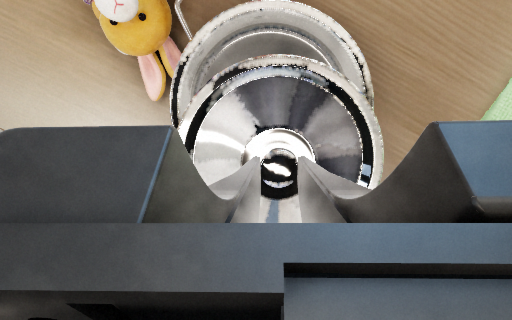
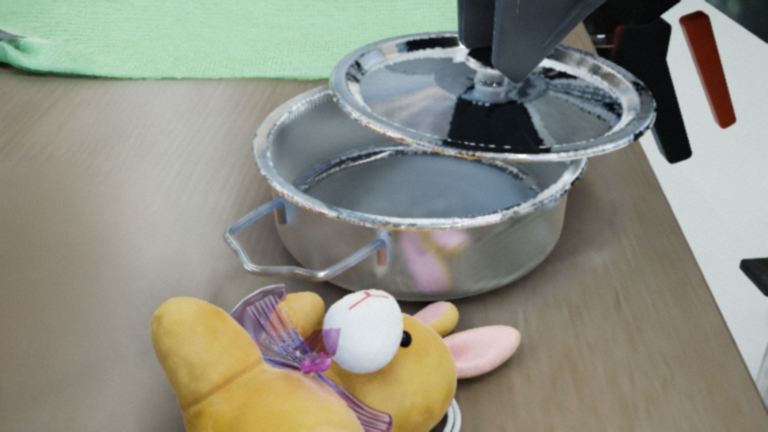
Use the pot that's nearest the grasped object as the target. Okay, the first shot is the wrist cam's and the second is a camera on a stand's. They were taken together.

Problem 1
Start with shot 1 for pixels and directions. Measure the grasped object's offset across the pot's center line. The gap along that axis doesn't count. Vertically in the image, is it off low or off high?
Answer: Low

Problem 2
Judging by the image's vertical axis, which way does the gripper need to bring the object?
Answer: Up

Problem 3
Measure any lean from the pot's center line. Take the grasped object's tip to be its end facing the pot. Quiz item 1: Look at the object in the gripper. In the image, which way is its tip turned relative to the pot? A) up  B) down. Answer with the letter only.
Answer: A

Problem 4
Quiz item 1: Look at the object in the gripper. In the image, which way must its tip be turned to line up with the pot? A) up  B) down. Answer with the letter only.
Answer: B

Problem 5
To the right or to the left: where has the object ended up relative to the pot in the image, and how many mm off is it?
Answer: To the right, 3 mm
